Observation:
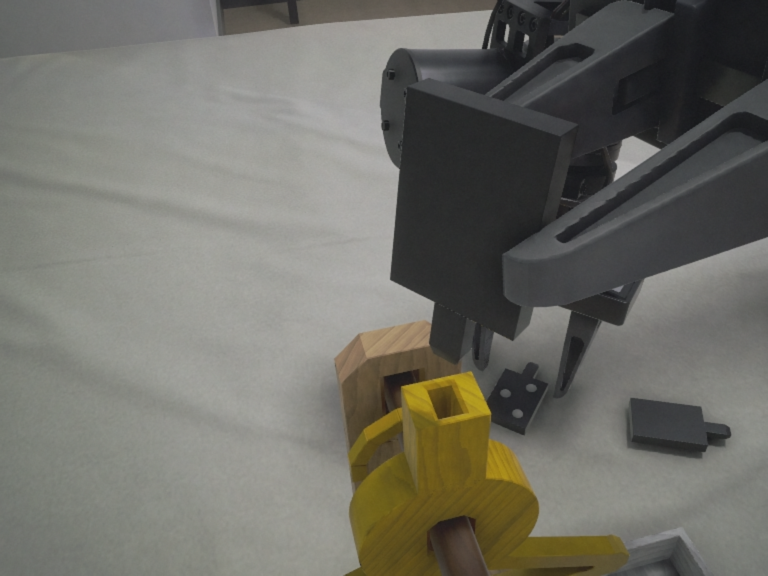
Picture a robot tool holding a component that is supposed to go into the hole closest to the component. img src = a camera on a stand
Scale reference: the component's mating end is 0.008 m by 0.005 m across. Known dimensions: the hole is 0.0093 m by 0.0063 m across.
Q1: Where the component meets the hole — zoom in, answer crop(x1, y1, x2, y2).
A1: crop(300, 170, 580, 450)
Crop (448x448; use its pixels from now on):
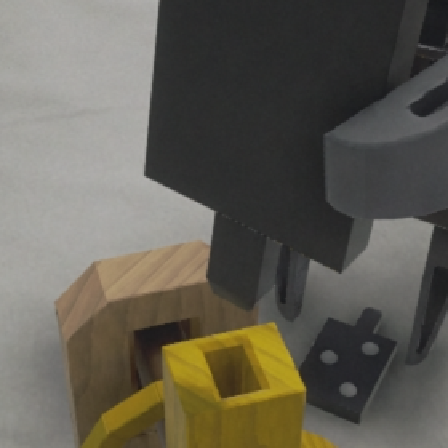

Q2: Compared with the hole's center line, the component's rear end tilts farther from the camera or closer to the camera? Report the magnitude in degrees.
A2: 4° farther

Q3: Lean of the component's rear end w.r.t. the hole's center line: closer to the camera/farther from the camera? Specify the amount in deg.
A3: 4° farther

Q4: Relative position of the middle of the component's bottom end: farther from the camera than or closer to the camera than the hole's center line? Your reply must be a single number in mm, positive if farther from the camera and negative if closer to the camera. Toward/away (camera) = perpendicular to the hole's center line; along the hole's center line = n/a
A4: -1.5

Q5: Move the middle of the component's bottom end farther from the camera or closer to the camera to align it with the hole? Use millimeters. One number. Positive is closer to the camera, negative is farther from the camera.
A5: -1.5

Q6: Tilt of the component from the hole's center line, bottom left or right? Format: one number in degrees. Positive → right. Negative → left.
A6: -6

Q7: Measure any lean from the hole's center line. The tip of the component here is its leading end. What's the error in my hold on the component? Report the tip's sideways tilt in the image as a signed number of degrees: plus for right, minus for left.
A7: -6°

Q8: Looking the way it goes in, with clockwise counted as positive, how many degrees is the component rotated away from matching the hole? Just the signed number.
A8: -38

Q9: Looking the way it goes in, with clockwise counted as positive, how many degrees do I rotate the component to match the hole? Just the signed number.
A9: +38

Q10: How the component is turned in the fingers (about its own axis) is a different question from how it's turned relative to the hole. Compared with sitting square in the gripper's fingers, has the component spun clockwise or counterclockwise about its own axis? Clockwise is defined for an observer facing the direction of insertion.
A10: Counterclockwise
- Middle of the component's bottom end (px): (236, 298)
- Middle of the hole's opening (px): (232, 366)
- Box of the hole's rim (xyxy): [199, 337, 266, 397]
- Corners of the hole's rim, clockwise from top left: (199, 347), (244, 337), (266, 387), (219, 397)
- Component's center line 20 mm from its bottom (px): (256, 179)
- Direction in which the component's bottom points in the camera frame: [-0.07, 0.81, 0.58]
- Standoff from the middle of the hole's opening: 15.8 mm
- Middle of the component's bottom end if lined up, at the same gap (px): (233, 290)
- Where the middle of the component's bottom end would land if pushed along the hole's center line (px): (235, 374)
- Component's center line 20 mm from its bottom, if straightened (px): (238, 186)
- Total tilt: 8°
